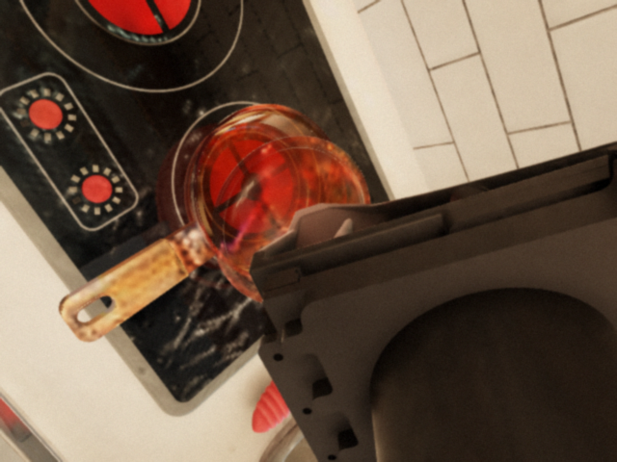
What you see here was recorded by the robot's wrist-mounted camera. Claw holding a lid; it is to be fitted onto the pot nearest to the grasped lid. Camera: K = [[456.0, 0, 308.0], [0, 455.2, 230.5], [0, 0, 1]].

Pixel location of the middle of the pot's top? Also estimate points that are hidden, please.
(277, 193)
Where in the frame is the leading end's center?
(296, 223)
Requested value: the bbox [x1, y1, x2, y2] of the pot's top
[196, 107, 342, 276]
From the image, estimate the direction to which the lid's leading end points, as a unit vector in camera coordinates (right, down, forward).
[-0.46, -0.26, 0.85]
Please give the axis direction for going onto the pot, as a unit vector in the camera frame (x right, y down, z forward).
[-0.57, -0.02, 0.82]
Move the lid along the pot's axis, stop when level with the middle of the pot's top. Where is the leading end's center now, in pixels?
(281, 223)
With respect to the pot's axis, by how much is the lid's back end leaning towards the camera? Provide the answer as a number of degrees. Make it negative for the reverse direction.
7.0
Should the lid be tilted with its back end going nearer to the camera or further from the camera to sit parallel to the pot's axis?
Further
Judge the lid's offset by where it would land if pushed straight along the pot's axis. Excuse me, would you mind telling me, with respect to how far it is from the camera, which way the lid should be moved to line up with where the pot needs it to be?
Nearer the camera
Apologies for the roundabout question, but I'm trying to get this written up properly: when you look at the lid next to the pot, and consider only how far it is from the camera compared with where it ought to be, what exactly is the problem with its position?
It's too far from the camera
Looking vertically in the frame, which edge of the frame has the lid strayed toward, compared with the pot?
The bottom edge
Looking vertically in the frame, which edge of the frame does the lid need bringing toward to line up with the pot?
The top edge
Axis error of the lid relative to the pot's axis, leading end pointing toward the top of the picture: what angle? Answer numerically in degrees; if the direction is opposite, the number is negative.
13.1
